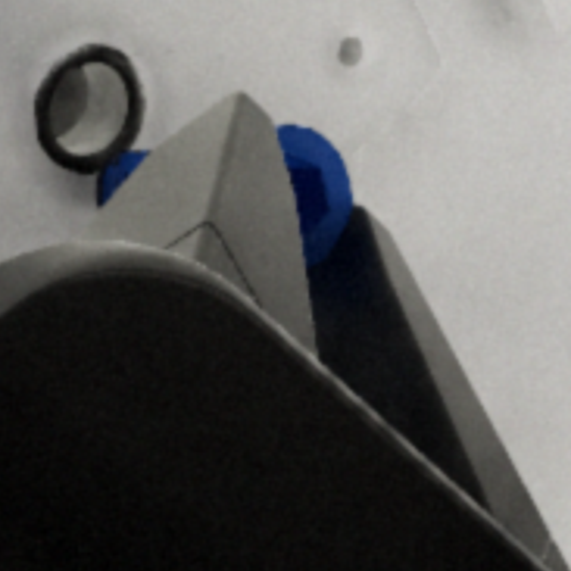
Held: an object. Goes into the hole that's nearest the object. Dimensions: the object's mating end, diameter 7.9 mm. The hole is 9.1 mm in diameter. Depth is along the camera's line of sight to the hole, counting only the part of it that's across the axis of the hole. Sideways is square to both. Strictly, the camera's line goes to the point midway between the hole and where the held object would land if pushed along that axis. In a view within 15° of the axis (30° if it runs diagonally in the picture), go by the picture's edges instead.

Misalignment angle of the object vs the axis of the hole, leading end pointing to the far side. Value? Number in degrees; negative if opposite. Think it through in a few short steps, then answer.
Leading end at (129, 191)
20 mm back along its center line: (243, 195)
If it were straight, that would be at (245, 238)
The difference has a component of 13.6 px to the near side
At about 9.08 px/mm, that's 13.6 / 9.08 = 1.5 mm
Its rear end leans asin(1.5 / 20) = 4° that way, so its leading end points to the far side
Answer: +4

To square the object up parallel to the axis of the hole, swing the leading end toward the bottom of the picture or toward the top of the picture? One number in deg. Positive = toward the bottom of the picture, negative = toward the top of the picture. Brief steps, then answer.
Leading end at (129, 191)
20 mm back along its center line: (243, 195)
If it were straight, that would be at (245, 238)
The difference has a component of 39.3 px toward the top of the picture
At about 11.5 px/mm, that's 39.3 / 11.5 = 3.4 mm
Its rear end leans asin(3.4 / 20) = 10° that way, so its leading end points toward the bottom of the picture
Answer: -10

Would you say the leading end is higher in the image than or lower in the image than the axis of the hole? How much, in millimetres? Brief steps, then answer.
Leading end at (129, 191), hole at (90, 109)
Gap along the axis ≈ 4.6 mm
Pushed straight in, it lands at (106, 181)
Its miss has a component of 62.4 px toward the bottom of the picture
Scale that way ≈ 10.22 px/mm
Offset = 62.4 / 10.22 = 6.1 mm
Answer: 6.1 mm lower

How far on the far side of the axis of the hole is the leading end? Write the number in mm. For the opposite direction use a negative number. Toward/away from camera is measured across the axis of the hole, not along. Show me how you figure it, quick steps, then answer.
Leading end at (129, 191), hole at (90, 109)
Gap along the axis ≈ 4.6 mm
Pushed straight in, it lands at (106, 181)
Its miss has a component of 39.9 px to the far side
Scale that way ≈ 8.58 px/mm
Offset = 39.9 / 8.58 = 4.7 mm
Answer: +4.7

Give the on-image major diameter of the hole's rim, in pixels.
95

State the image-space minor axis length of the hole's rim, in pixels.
79

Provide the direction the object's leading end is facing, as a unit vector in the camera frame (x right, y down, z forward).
[-0.55, 0.11, 0.83]

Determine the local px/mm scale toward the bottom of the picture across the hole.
10.2

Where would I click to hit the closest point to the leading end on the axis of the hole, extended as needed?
(114, 117)

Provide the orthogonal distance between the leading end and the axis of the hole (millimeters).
7.7
